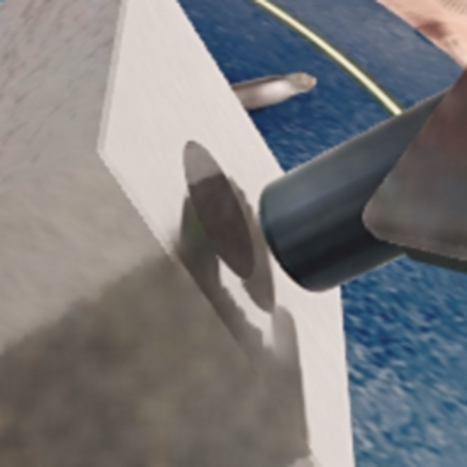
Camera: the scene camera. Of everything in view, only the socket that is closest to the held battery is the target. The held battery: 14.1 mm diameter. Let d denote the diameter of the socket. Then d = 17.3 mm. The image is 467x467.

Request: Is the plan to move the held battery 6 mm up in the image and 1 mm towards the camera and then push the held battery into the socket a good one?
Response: No. Tilt the held battery's back end 4 degrees down in the image and 14 degrees away from the camera, pivoting on its leading end. Then make that move, and slide it straight in.

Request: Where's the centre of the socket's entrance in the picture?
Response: [219, 209]

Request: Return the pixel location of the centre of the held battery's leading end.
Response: [293, 238]

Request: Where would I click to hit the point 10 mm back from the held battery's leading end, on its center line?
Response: [364, 203]

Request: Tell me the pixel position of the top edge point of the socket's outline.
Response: [190, 140]

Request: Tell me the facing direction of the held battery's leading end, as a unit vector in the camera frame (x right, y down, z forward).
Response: [-0.71, 0.43, 0.56]

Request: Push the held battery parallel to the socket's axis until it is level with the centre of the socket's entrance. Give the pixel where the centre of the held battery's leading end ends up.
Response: [243, 258]

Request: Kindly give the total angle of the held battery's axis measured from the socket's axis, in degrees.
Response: 15
